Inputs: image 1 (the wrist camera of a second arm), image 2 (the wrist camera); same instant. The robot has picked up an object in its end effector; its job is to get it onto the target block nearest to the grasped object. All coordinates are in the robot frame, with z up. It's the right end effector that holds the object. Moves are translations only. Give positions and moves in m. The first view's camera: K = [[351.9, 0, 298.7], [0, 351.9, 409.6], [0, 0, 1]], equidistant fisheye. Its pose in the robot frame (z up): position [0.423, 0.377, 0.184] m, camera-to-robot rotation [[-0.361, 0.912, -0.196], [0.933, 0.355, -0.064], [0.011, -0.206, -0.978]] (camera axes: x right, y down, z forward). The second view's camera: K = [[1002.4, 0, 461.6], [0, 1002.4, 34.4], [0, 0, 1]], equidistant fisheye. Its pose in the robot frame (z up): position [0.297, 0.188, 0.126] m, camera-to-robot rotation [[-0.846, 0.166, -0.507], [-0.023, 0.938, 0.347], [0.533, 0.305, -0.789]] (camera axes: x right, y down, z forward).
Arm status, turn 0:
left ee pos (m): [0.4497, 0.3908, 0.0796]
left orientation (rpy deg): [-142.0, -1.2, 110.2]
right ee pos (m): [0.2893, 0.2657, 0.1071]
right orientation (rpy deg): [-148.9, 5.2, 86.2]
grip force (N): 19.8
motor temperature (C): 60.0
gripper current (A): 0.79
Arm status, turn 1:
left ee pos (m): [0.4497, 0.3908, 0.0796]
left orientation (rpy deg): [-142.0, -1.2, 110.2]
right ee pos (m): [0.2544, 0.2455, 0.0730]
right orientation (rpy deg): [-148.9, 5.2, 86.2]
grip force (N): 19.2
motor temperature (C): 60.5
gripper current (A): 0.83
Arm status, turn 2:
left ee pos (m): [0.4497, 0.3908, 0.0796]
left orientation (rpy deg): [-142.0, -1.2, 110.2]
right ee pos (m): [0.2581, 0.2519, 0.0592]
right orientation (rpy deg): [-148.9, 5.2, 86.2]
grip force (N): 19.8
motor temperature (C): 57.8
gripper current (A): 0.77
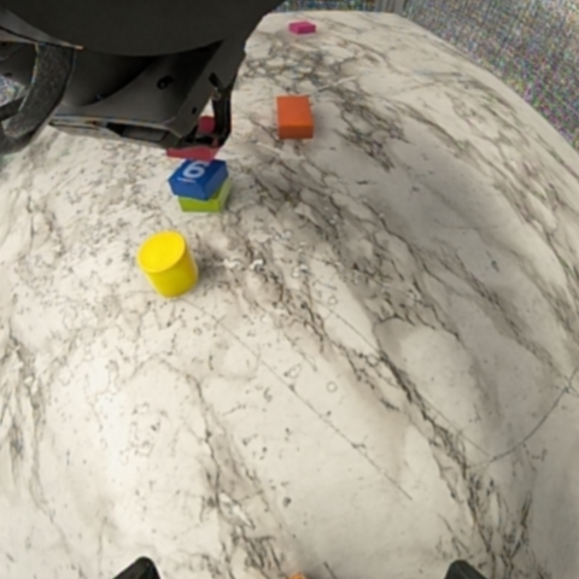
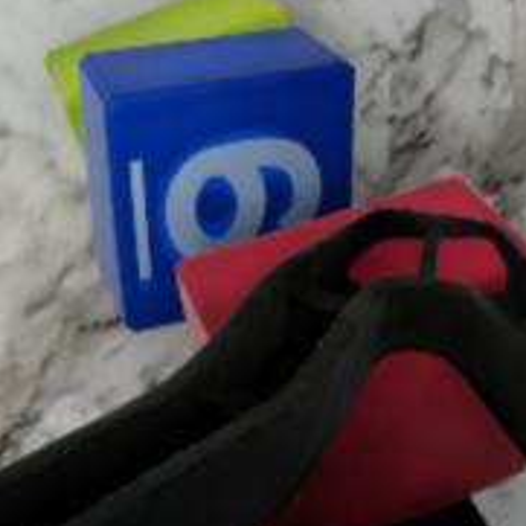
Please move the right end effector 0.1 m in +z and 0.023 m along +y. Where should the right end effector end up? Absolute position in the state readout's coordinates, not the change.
[0.2581, 0.2749, 0.1592]
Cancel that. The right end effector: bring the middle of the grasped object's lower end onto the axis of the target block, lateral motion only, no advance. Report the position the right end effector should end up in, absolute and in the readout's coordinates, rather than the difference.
[0.2600, 0.2465, 0.0592]
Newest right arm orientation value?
[-148.9, 5.2, 86.2]
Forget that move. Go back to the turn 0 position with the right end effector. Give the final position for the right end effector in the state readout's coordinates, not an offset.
[0.2893, 0.2657, 0.1071]
